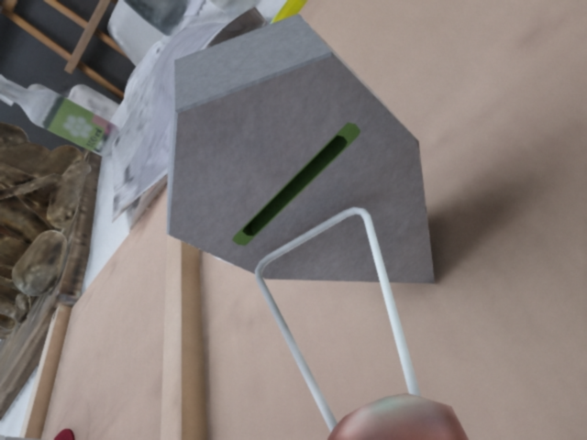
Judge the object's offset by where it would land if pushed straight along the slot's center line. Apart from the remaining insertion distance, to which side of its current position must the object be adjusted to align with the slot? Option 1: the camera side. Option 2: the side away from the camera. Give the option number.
1

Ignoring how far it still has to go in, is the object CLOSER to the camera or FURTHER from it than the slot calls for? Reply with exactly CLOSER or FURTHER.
FURTHER

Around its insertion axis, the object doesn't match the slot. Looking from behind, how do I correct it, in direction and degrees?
Counter-clockwise by 17°
